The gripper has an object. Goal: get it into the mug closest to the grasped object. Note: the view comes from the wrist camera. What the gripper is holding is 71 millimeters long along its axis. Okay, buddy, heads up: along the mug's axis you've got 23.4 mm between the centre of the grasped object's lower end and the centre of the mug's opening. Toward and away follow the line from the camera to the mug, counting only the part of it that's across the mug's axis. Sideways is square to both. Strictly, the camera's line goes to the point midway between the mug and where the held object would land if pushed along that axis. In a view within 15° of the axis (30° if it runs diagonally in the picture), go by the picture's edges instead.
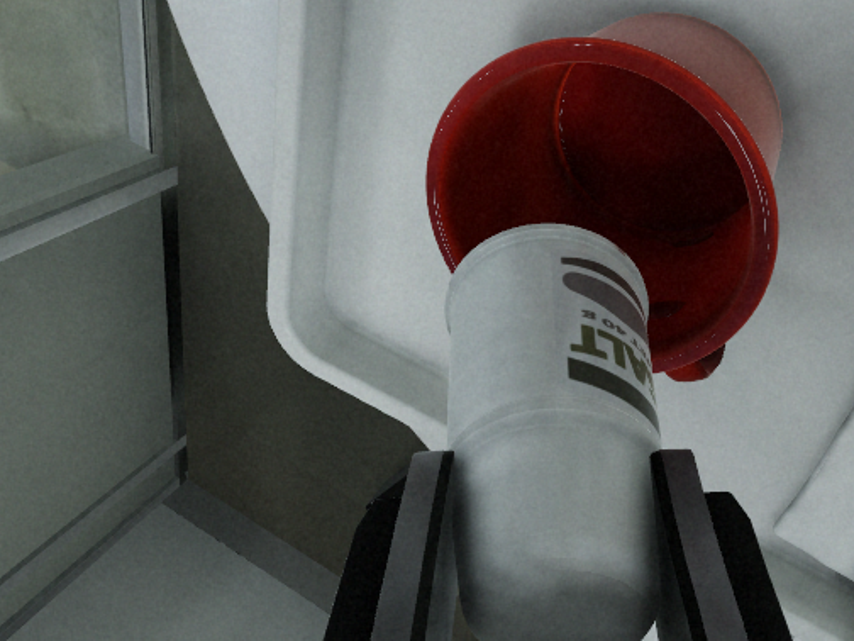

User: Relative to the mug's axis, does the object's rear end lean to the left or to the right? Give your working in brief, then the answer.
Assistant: Leading end at (546, 309)
50 mm back along its center line: (551, 498)
If it were straight, that would be at (431, 465)
The difference has a component of 114.8 px to the right
At about 6.14 px/mm, that's 114.8 / 6.14 = 18.7 mm
Its rear end leans asin(18.7 / 50) = 22° that way, so its leading end points to the left
=> right

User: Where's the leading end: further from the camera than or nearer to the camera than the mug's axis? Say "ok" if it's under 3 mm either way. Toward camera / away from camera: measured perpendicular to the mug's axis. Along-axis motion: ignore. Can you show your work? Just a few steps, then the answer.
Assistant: Leading end at (546, 309), mug at (581, 226)
Gap along the axis ≈ 23.4 mm
Pushed straight in, it lands at (581, 261)
Its miss has a component of 28.1 px further from the camera
Scale that way ≈ 3.3 px/mm
Offset = 28.1 / 3.3 = 8.5 mm
=> further

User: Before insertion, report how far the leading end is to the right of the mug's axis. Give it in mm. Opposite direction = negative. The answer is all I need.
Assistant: +5.5

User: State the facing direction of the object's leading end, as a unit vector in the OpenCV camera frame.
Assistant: [-0.01, -0.52, 0.86]
